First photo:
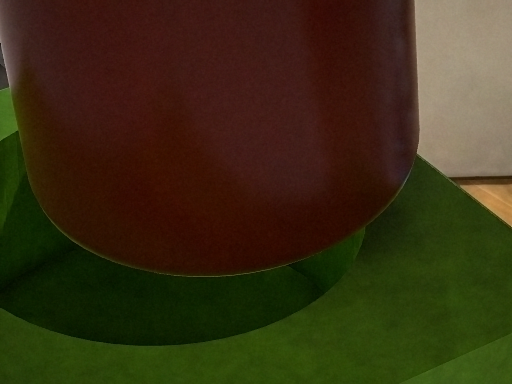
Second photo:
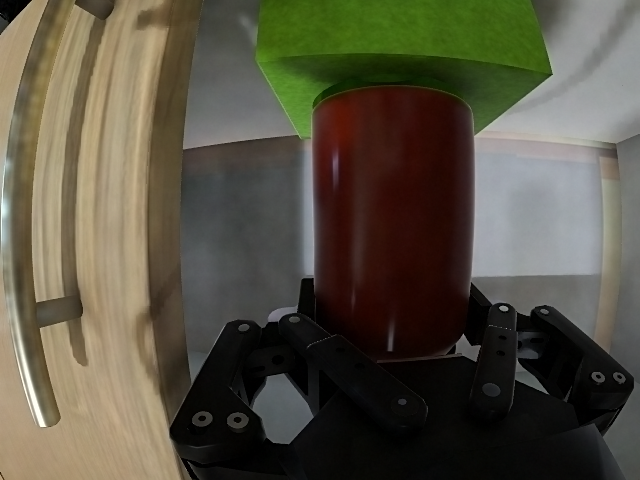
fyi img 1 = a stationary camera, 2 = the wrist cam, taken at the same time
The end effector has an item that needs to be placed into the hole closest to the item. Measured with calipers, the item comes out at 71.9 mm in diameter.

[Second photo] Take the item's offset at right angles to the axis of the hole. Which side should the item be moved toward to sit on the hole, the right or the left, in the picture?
left

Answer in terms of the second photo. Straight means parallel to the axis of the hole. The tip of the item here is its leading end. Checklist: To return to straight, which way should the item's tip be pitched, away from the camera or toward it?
The tip should be pitched 6.7° away from the camera.

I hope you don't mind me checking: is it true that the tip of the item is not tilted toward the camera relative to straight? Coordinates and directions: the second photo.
No

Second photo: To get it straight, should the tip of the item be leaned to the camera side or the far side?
Lean it 6.7° to the far side.

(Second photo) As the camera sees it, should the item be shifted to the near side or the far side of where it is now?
the far side
